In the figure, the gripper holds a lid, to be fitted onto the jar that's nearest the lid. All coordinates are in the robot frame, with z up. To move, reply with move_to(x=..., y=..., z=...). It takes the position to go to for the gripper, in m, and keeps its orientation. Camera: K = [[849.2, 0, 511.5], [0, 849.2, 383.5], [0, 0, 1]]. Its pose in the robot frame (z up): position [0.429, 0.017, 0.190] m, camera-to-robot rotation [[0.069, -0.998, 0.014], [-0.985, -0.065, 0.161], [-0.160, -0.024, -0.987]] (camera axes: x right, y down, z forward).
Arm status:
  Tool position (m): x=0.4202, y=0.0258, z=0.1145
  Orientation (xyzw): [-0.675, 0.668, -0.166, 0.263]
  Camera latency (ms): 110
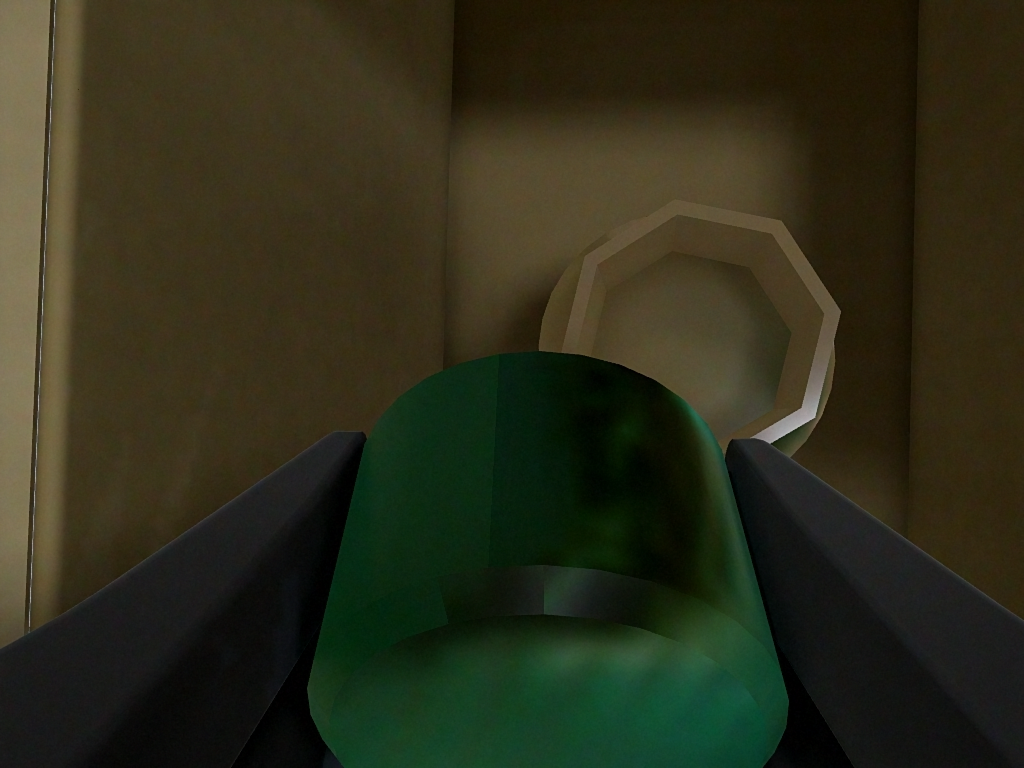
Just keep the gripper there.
move_to(x=0.4202, y=0.0258, z=0.1145)

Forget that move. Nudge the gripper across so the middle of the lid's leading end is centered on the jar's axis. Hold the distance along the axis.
move_to(x=0.4360, y=0.0131, z=0.1145)

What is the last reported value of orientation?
[-0.675, 0.668, -0.166, 0.263]
